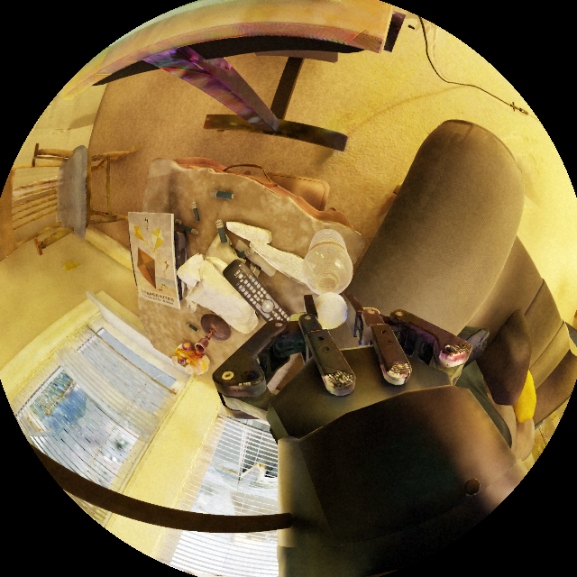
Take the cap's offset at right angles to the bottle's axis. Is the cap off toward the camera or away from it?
toward
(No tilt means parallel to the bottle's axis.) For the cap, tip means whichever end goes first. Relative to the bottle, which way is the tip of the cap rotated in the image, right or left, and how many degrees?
Left, 11 degrees
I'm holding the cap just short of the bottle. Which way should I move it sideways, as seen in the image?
Left.
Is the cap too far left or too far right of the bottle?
right
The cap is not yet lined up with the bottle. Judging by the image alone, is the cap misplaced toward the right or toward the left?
Toward the right
